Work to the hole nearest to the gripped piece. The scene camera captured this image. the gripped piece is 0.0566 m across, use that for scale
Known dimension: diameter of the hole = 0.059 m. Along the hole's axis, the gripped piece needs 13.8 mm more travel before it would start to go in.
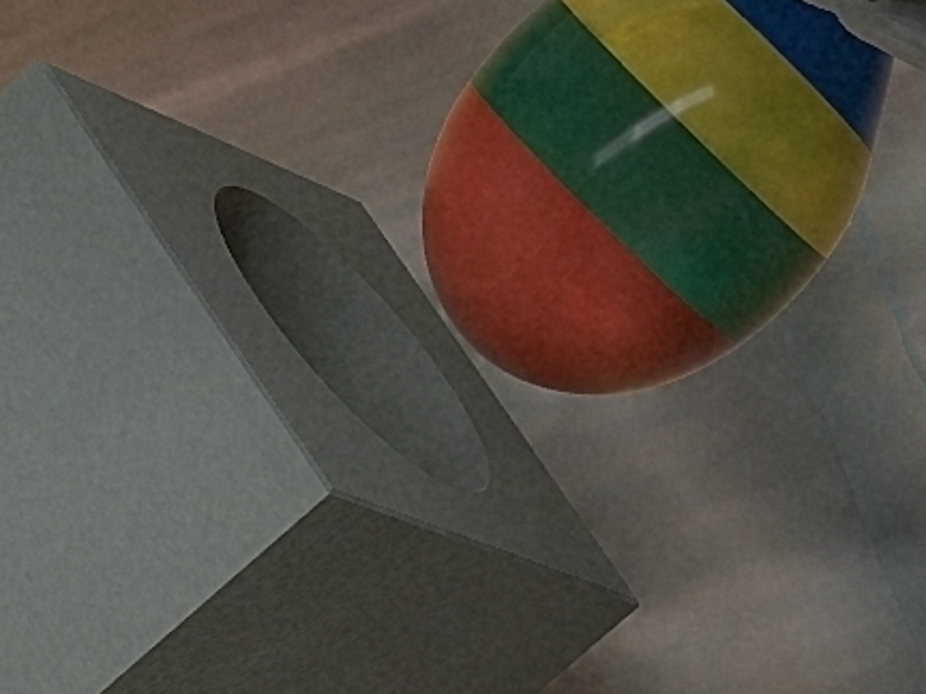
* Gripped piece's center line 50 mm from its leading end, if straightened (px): (727, 126)
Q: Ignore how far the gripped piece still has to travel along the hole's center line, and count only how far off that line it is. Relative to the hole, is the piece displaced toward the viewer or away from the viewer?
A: Toward the viewer
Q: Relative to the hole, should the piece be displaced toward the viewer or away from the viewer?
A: Away from the viewer
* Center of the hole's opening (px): (352, 338)
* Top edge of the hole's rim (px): (220, 188)
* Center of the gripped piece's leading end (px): (472, 348)
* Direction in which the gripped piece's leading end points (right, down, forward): [-0.69, 0.72, 0.09]
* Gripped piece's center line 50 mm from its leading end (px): (712, 101)
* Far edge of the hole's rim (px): (389, 307)
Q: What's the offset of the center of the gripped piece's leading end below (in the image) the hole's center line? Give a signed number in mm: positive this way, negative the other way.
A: 13
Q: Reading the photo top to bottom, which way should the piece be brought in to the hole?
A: Toward the top
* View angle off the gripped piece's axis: 87 degrees
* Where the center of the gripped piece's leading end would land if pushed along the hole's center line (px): (404, 408)
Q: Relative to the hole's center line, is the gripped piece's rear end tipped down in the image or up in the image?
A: Up
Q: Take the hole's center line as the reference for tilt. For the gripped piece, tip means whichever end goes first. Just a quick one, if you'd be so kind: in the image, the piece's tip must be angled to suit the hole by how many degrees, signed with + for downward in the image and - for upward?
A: -5°
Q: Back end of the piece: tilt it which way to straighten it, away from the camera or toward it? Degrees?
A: Toward the camera, 11°
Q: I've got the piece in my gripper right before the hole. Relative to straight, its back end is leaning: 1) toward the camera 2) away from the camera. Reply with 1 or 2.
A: 2
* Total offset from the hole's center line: 13 mm
